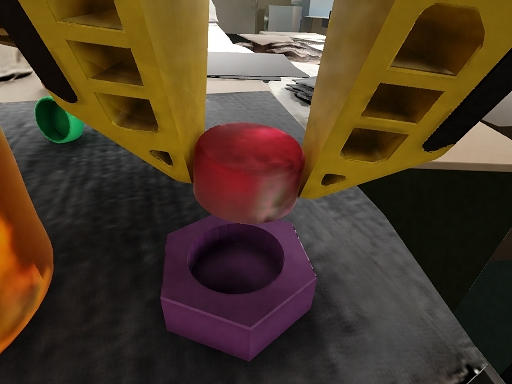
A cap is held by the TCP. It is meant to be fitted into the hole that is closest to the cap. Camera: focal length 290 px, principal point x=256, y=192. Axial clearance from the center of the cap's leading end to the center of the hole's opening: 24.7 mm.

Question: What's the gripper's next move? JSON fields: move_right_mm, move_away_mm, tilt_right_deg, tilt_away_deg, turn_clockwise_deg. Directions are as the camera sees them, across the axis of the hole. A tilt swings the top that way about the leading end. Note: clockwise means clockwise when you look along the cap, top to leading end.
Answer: {"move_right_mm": -2.7, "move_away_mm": -2.6, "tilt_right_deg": -5, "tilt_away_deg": 3, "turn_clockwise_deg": 0}
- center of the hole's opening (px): x=236, y=253
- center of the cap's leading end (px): x=245, y=191
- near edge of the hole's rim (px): x=235, y=294
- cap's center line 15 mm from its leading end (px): x=251, y=149
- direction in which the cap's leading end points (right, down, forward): [-0.13, 0.80, 0.58]
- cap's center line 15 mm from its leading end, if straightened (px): x=246, y=148
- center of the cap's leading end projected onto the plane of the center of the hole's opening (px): x=244, y=248
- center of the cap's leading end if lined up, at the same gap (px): x=236, y=196
